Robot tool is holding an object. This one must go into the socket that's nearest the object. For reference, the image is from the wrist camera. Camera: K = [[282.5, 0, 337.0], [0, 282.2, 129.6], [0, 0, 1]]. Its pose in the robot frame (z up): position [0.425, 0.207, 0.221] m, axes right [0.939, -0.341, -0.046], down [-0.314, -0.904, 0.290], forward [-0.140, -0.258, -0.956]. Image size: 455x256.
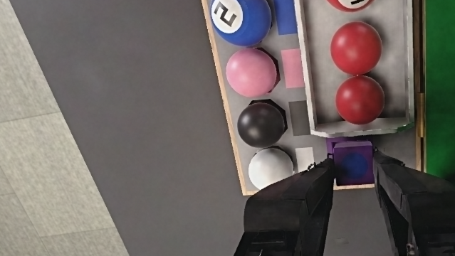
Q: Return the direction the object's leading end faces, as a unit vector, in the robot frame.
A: [-0.07, -0.22, -0.97]
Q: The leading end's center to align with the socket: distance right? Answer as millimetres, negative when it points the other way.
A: -2
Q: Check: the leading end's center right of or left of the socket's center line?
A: Right
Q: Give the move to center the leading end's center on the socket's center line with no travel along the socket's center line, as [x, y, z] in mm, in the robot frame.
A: [-4.0, -4.8, 0.0]
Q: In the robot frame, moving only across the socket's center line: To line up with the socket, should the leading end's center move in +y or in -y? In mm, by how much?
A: -y, 5 mm
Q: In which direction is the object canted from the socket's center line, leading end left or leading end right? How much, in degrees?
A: 0 degrees
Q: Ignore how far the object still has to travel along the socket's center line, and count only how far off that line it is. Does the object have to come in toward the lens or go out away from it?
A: out
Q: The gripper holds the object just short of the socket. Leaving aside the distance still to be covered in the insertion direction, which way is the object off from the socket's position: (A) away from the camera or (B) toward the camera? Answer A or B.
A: B
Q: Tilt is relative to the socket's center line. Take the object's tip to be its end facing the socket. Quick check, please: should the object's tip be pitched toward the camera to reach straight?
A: Yes
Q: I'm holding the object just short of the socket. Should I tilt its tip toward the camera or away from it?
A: Toward the camera.
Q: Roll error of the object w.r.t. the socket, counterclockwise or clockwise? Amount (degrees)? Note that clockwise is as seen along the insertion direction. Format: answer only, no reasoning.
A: Counterclockwise, 1 degree
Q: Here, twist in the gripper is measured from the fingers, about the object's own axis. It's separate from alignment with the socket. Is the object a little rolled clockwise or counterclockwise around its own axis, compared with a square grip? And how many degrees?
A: Counterclockwise, 1 degree
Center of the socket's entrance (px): (350, 157)
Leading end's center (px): (354, 159)
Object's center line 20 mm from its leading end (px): (354, 165)
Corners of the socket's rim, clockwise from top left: (331, 142), (368, 139), (369, 173), (334, 175)
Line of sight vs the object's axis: 10 degrees
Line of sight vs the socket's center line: 22 degrees
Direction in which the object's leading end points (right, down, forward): [0.06, -0.07, 1.00]
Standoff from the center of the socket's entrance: 16 mm
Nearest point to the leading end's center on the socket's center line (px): (350, 167)
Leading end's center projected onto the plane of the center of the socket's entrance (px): (354, 150)
